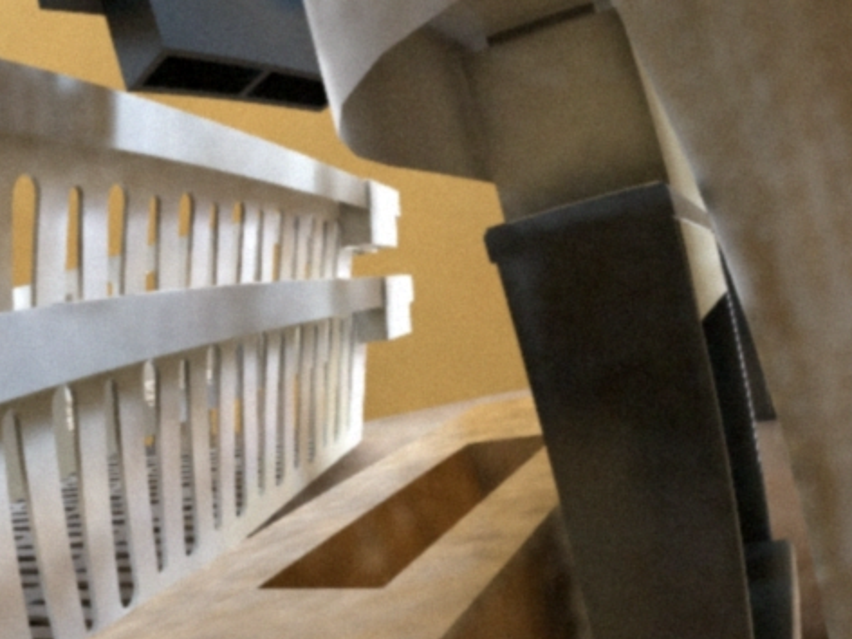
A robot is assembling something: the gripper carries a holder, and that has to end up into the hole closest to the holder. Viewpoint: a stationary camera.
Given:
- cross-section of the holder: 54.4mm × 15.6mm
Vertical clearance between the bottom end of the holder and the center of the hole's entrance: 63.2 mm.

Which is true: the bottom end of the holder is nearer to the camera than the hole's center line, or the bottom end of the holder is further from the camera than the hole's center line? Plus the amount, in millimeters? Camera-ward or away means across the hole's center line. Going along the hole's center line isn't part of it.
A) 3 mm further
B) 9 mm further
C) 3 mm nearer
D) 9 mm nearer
B
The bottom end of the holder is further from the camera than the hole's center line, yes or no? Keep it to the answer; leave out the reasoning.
yes
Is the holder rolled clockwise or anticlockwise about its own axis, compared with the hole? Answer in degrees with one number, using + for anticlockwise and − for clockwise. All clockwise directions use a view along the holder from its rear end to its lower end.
-4
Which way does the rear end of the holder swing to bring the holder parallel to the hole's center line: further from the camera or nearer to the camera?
nearer
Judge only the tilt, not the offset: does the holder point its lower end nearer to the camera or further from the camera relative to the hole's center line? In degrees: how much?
nearer, 8 deg
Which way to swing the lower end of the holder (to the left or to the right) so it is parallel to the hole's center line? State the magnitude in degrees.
left, 8 deg
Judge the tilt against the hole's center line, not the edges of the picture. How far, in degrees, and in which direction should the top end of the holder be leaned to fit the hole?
8° to the right
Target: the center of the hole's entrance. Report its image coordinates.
[438, 493]
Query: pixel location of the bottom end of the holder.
[254, 83]
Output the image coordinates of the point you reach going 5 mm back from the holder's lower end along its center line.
[244, 57]
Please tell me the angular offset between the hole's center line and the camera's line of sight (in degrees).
75 deg
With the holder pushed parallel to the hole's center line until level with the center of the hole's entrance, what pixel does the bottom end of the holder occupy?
[357, 499]
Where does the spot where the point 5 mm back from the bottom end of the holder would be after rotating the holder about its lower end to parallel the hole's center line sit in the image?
[248, 54]
